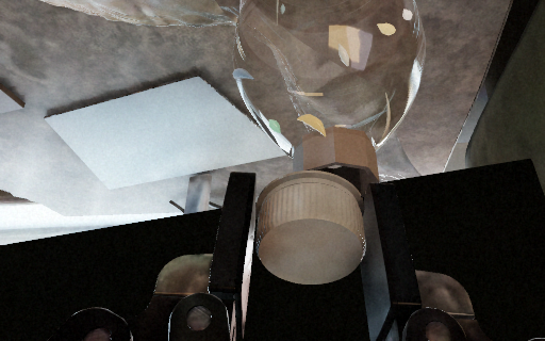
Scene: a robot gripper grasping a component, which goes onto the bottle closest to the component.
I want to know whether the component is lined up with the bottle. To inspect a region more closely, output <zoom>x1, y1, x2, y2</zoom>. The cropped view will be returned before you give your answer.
<zoom>200, 110, 430, 340</zoom>
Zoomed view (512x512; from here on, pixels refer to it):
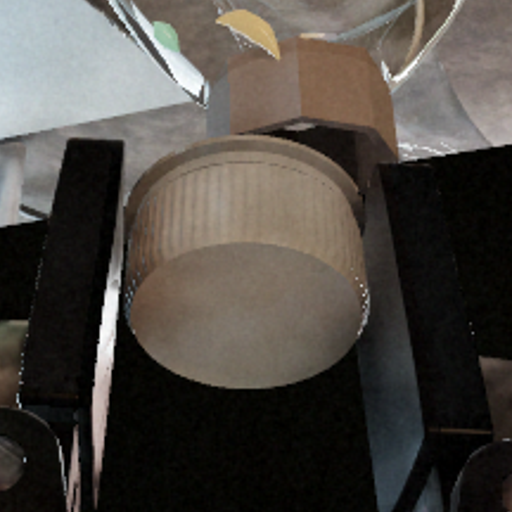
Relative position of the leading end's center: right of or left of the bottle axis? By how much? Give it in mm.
Left, 8 mm
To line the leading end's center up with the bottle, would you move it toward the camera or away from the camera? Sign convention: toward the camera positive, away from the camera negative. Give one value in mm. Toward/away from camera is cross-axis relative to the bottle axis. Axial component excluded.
1
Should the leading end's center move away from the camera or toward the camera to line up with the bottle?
Toward
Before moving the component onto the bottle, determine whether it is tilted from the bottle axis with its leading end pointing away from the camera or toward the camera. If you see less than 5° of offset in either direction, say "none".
Away
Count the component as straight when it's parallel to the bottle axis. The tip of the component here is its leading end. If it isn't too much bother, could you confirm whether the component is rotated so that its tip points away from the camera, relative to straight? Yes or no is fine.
Yes
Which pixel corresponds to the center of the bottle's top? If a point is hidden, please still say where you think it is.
(302, 166)
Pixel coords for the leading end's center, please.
(244, 223)
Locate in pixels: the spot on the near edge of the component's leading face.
(236, 133)
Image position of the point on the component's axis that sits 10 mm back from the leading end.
(244, 283)
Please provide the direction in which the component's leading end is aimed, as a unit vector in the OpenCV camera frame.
[0.05, -0.65, 0.75]
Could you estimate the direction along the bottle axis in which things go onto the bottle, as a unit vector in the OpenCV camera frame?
[0.01, -0.86, 0.51]
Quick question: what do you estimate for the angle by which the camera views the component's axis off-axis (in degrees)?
46°
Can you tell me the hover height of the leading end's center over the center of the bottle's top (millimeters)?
7 mm
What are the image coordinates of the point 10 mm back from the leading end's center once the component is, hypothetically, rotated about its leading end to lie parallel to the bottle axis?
(246, 297)
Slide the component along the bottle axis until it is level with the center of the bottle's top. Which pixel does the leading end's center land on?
(242, 174)
